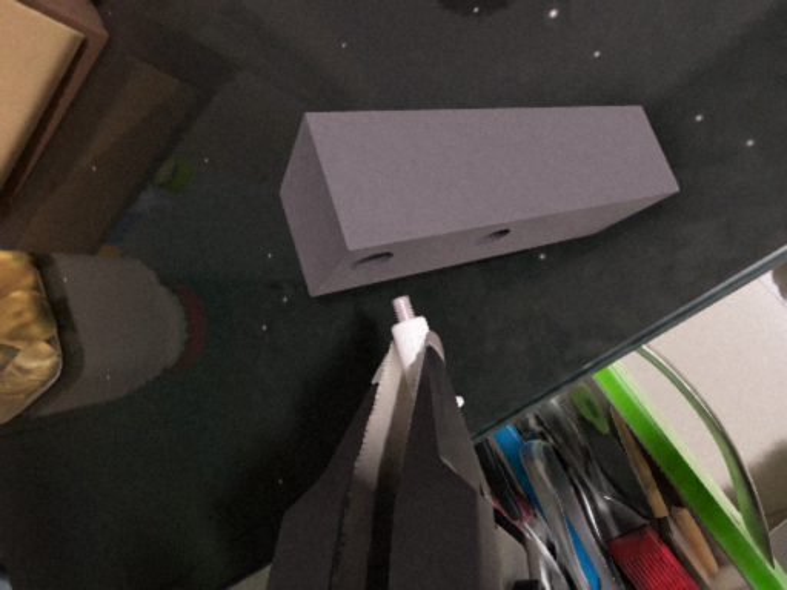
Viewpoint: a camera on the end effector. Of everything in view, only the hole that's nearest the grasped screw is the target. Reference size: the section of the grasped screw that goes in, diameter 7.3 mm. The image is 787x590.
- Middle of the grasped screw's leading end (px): (399, 297)
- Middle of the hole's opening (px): (371, 261)
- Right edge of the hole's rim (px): (393, 254)
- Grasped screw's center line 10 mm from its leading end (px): (415, 345)
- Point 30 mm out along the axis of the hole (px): (423, 421)
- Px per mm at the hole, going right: 5.4
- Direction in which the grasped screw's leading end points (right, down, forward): [-0.31, -0.94, 0.14]
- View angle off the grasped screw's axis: 82°
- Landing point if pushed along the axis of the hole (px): (388, 265)
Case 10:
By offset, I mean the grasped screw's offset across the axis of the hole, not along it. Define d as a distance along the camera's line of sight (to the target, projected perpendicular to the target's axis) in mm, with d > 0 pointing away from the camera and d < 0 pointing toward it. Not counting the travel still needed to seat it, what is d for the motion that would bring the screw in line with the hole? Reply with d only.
-7.9
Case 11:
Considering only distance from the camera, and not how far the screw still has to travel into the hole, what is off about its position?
It is too far from the camera
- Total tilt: 1°
